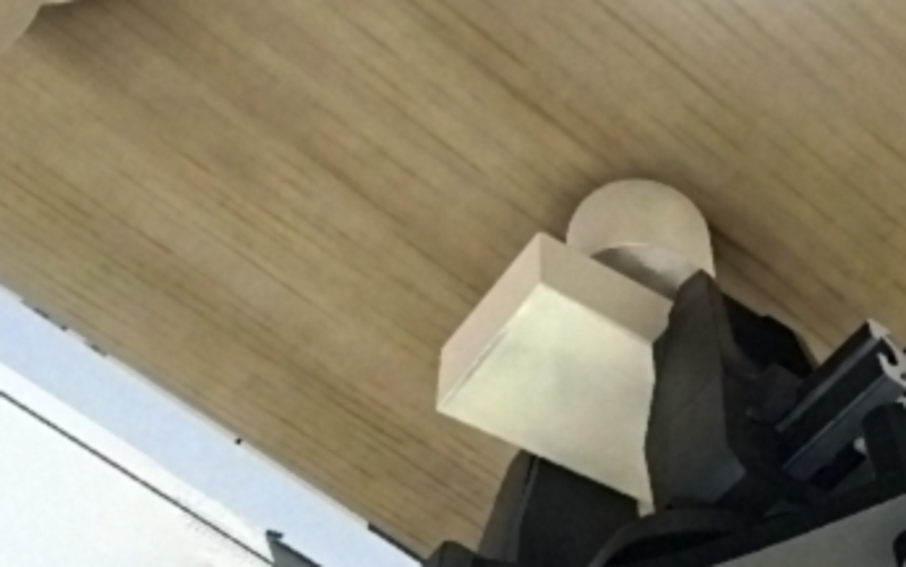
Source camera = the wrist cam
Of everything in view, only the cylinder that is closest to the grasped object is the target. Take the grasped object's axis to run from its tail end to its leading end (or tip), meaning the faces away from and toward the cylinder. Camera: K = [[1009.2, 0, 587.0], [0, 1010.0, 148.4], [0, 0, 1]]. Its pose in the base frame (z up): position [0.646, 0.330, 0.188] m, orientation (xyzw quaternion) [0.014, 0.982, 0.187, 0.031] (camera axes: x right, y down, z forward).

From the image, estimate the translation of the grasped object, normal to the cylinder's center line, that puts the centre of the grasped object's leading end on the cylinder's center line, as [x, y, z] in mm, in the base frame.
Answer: [-0.4, -5.4, 0.0]

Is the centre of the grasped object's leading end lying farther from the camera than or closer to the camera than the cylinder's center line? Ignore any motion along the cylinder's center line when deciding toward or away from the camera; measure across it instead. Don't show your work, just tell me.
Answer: Farther

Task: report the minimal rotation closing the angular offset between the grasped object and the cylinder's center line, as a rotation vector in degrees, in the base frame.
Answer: [10, 6, 0]

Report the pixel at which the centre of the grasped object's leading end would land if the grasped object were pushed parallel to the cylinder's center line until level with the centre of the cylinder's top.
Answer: (636, 344)

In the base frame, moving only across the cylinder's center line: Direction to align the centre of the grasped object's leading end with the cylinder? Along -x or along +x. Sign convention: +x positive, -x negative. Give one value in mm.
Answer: -0.4

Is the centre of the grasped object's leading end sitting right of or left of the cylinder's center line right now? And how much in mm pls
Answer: 0.2 mm left

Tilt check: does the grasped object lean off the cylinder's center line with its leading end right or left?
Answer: Left

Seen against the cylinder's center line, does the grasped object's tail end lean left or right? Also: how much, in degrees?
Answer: 6° right

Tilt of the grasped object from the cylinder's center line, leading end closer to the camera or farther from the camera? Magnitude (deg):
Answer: 9° closer

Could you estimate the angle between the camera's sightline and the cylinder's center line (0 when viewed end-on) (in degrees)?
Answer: 31

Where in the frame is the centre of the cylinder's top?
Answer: (637, 318)

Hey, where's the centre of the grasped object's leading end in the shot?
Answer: (635, 365)

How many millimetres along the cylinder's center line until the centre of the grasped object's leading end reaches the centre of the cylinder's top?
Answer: 6.8 mm

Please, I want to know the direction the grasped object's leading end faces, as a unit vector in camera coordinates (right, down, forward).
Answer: [-0.05, -0.51, 0.86]
